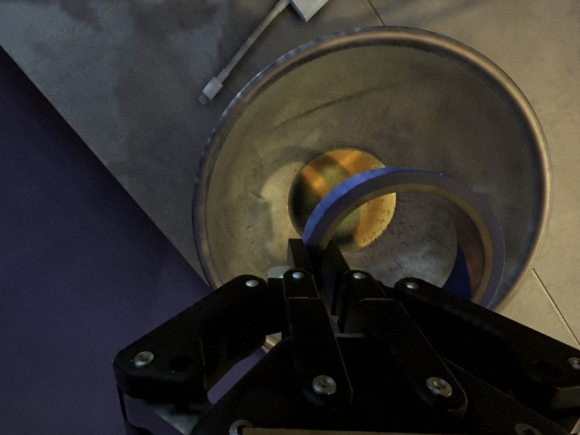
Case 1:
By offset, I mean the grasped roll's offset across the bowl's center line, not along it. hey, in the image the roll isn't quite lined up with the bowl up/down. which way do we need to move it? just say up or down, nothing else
up

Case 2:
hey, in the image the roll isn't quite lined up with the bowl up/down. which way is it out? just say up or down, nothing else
down

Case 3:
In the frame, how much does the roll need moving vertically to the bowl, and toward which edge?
13.9 mm, toward the top edge

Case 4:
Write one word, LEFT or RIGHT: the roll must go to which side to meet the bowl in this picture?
LEFT

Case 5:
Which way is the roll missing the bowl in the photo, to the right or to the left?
It's missing it to the right.
